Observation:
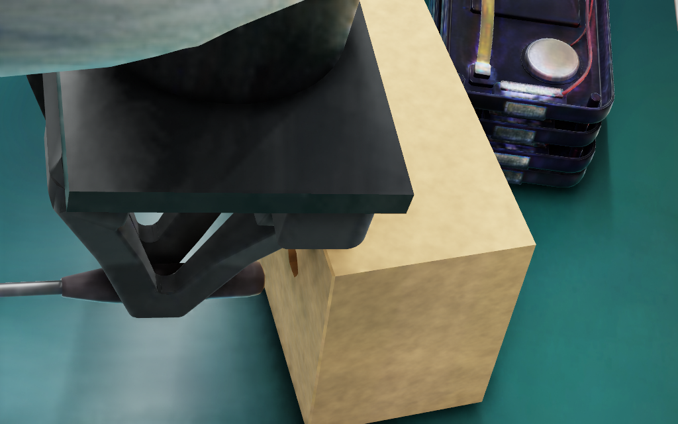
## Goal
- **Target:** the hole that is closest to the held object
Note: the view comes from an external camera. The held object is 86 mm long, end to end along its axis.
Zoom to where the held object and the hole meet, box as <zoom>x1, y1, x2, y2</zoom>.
<zoom>210, 190, 340, 320</zoom>
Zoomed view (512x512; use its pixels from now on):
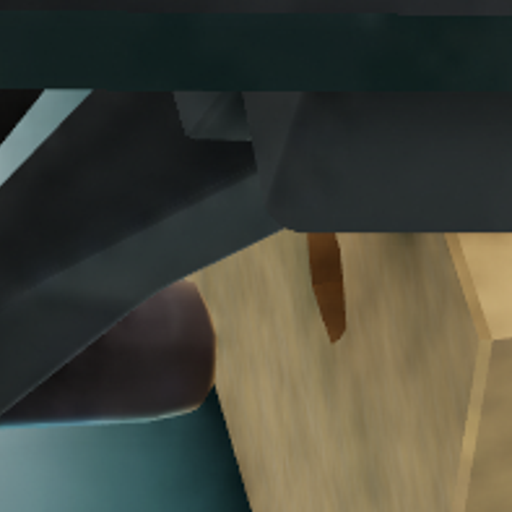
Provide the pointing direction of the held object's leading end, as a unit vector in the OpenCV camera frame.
[0.95, -0.03, 0.32]
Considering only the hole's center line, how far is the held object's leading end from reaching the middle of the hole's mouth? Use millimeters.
8 mm
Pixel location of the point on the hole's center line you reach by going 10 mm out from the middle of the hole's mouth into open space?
[181, 289]
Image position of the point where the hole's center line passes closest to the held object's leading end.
[208, 285]
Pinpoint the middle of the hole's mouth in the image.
[325, 267]
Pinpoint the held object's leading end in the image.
[205, 346]
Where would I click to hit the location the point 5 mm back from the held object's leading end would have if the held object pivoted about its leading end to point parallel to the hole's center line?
[134, 358]
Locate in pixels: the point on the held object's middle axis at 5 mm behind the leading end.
[134, 350]
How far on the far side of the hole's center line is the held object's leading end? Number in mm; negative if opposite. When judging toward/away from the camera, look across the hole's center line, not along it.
4
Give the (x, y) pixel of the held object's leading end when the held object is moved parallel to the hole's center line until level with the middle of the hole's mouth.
[321, 328]
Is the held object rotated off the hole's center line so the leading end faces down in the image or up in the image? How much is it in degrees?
down, 6 deg
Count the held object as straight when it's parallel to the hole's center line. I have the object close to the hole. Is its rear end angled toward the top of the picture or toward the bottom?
Top
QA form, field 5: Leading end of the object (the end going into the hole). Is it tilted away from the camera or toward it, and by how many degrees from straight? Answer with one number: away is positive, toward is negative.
5°
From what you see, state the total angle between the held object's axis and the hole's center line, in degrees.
8 deg
